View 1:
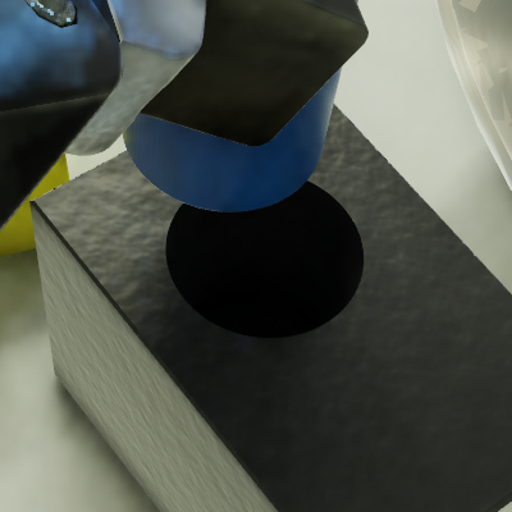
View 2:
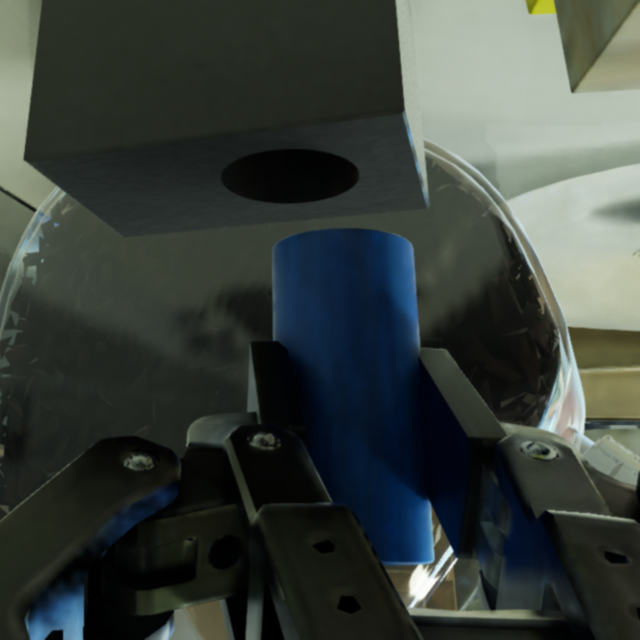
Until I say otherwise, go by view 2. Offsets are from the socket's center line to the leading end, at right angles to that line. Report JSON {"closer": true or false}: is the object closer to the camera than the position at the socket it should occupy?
{"closer": true}
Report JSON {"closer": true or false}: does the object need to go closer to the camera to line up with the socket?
{"closer": false}
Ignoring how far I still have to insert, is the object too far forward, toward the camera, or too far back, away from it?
It's too far forward.
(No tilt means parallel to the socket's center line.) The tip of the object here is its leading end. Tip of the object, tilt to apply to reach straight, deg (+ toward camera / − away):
-2°
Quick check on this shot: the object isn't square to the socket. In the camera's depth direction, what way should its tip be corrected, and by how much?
Away from the camera, 2°
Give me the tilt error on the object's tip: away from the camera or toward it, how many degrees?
Toward the camera, 2°
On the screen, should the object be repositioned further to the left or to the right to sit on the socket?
It should be repositioned further to the left.
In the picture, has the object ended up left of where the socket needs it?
No
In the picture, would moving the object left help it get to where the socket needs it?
Yes
